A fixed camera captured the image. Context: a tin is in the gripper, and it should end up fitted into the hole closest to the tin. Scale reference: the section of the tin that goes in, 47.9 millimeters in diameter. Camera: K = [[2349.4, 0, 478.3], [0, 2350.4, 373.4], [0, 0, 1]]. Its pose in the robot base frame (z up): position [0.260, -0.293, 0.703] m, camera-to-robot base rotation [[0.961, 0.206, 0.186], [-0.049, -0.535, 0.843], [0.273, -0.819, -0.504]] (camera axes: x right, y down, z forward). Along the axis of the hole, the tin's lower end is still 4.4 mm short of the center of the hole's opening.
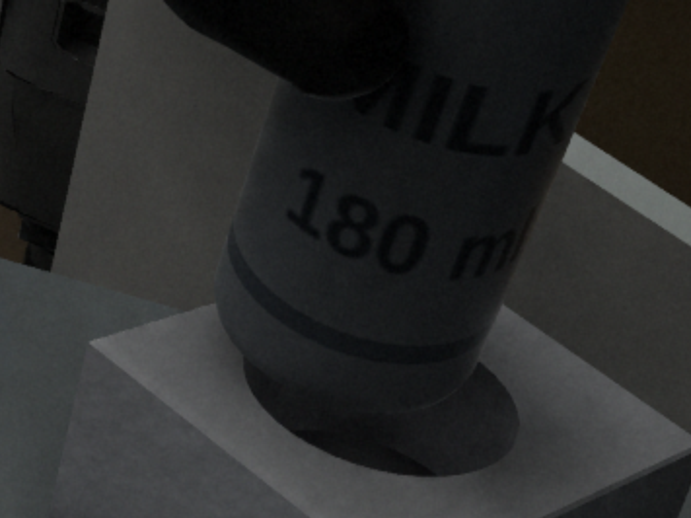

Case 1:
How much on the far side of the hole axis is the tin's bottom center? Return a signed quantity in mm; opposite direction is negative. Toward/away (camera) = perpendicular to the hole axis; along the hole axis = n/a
10.7
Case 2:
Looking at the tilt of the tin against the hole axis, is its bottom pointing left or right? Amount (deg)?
Left, 3 degrees
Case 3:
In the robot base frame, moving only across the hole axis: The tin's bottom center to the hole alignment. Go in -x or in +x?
+x
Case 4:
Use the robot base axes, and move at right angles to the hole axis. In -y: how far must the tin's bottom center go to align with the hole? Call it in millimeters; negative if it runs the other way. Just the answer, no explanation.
12.1
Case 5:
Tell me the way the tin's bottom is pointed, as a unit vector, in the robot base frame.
[-0.04, 0.12, -0.99]
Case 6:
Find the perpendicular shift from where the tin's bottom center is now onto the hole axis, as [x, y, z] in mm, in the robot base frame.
[7.8, -12.1, 0.0]
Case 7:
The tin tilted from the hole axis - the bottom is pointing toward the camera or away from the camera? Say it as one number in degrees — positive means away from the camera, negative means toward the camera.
7
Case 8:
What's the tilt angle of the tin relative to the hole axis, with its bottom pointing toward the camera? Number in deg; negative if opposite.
-7
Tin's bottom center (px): [344, 323]
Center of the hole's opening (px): [382, 390]
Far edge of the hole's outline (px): [402, 322]
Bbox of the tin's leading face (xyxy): [213, 238, 472, 415]
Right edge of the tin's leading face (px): [471, 368]
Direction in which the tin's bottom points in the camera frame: [-0.31, 0.74, 0.60]
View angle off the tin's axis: 53 degrees
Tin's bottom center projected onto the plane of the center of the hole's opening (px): [338, 344]
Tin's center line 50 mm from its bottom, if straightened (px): [419, 68]
